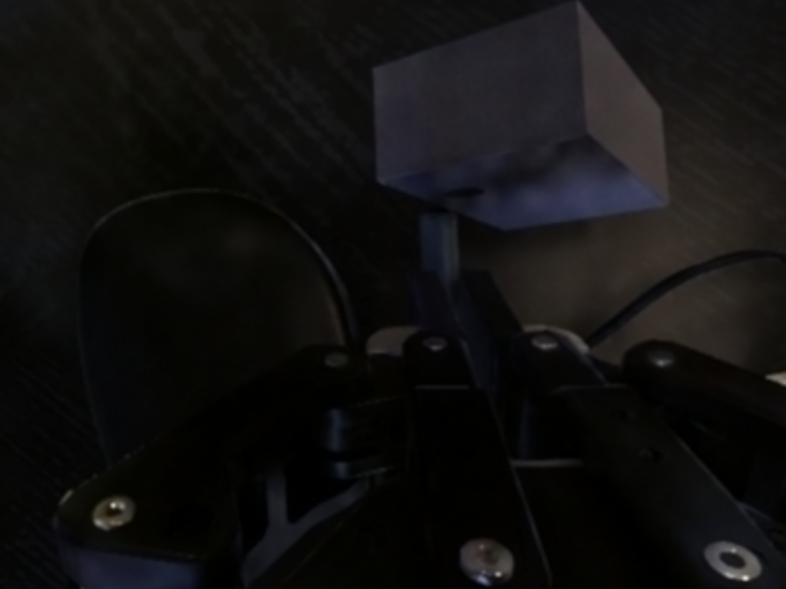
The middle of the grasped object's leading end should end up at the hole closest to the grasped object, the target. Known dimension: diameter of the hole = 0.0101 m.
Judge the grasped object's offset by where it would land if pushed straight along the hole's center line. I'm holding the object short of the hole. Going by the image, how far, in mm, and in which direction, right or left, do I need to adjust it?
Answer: 7.0 mm, right
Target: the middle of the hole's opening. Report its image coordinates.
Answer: x=464, y=193
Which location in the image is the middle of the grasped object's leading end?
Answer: x=437, y=209
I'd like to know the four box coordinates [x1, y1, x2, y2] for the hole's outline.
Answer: [444, 187, 485, 198]
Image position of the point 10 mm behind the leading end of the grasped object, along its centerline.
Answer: x=439, y=248
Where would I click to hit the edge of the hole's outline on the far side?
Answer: x=464, y=198
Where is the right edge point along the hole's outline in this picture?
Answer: x=485, y=191
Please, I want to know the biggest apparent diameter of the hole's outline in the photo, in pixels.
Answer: 41
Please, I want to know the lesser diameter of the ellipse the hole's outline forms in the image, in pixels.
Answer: 10
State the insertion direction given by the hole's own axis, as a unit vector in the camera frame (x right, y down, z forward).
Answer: [-0.02, -0.99, 0.13]
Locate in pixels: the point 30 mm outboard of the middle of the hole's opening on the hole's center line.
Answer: x=470, y=311
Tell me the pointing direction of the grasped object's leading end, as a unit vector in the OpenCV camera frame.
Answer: [-0.03, -0.99, 0.11]
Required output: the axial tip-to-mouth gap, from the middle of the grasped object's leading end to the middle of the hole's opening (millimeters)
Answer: 3.0
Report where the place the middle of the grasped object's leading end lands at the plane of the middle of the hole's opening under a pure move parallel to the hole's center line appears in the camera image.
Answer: x=436, y=198
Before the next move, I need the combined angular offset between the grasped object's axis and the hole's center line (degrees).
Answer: 1
